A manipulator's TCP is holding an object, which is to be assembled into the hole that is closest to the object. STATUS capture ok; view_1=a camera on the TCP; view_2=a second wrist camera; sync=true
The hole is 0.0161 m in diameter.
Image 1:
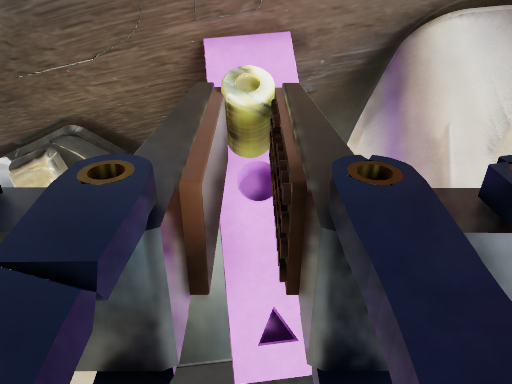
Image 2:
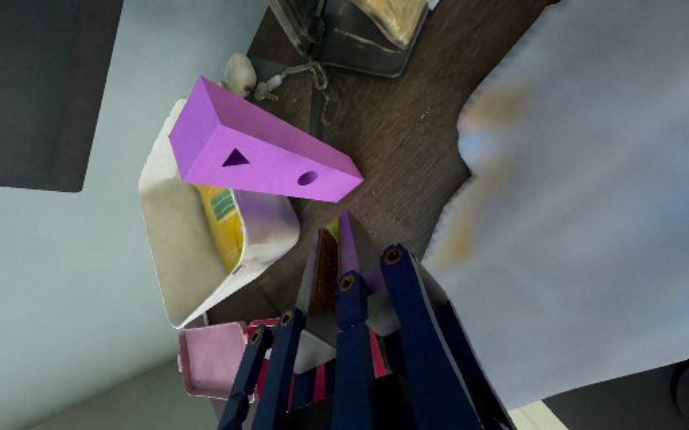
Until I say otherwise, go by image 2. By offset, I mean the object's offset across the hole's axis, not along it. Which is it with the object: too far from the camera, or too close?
Too close to the camera, 2.9 mm.

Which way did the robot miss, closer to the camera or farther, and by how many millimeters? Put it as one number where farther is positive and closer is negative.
-2.9 mm

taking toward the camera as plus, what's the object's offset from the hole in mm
+2.9 mm

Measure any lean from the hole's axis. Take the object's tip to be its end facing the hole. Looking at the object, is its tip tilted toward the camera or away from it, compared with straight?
toward

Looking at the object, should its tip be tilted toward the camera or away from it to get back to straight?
away

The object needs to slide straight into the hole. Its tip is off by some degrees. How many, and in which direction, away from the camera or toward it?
10 degrees, toward the camera.

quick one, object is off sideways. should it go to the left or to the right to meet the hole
to the left

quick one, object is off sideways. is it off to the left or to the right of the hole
to the right

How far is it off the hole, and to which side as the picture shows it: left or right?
2.3 mm to the right
